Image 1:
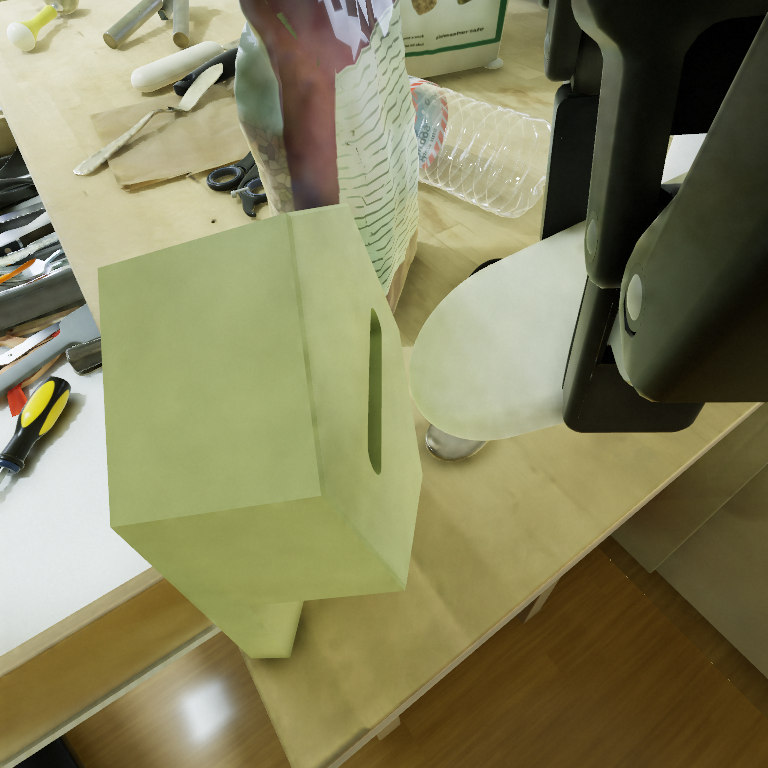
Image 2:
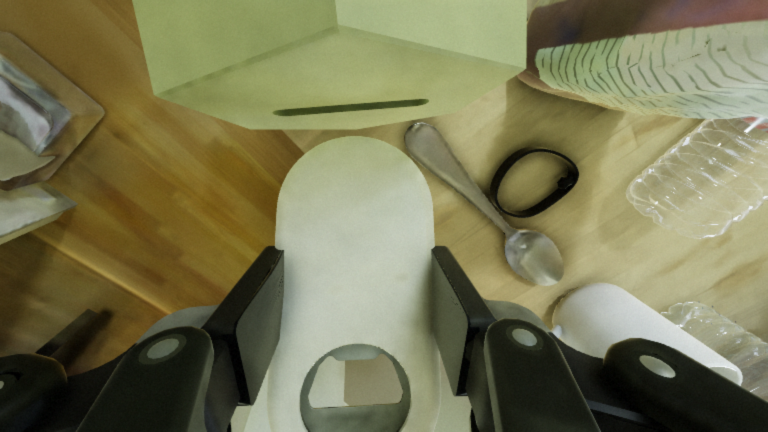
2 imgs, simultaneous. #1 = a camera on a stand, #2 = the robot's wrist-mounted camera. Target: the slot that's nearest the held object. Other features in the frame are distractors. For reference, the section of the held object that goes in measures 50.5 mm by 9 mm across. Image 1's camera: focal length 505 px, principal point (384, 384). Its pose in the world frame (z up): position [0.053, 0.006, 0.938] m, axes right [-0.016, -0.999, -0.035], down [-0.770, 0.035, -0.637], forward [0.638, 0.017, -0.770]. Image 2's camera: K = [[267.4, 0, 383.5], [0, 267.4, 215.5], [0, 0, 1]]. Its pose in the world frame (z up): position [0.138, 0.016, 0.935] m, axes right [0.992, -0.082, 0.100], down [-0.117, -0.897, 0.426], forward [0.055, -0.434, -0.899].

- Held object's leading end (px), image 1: (412, 375)
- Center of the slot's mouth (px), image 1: (375, 382)
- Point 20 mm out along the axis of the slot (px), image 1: (451, 367)
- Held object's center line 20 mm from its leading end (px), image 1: (482, 347)
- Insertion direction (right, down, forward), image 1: [-0.95, 0.19, 0.23]
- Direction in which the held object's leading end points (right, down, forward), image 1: [-0.79, 0.31, 0.53]
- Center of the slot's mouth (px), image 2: (352, 107)
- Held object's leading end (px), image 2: (357, 137)
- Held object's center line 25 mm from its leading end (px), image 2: (356, 209)
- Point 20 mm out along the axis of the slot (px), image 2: (358, 168)
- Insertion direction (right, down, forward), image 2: [-0.09, -0.98, -0.18]
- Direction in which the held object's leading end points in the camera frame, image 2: [-0.02, -0.98, 0.18]
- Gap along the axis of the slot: 9.7 mm
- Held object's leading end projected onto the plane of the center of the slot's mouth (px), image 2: (353, 108)
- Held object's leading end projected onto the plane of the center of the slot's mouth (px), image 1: (376, 382)
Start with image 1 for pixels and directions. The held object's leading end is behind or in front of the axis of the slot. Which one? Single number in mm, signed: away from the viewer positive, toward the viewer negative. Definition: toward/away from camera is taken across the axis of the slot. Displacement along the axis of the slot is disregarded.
0.8
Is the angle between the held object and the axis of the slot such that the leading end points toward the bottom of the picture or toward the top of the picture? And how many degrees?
9° down
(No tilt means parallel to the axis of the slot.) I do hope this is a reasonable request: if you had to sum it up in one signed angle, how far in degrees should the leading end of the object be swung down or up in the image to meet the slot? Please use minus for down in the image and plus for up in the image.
+9°
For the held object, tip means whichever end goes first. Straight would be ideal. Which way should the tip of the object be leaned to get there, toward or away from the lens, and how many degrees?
Toward the lens, 19°
